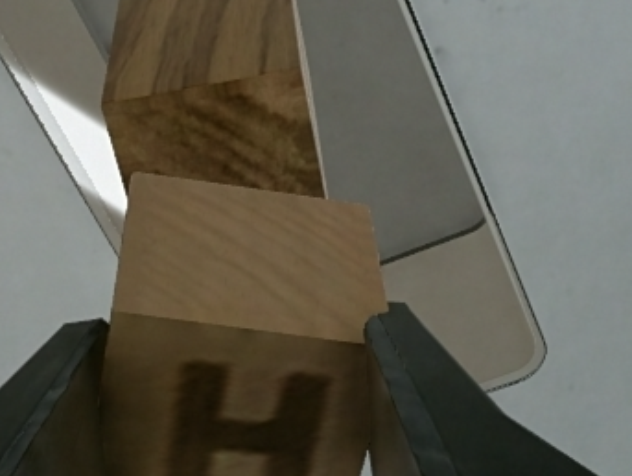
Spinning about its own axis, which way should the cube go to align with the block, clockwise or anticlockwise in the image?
It should go anticlockwise.

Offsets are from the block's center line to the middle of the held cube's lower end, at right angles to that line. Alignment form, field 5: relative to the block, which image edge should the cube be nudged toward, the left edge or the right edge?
Left edge

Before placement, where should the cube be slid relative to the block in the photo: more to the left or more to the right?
It should be slid more to the left.

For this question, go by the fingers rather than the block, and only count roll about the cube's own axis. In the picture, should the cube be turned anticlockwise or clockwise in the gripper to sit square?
anticlockwise

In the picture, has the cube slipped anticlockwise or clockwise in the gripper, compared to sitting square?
clockwise
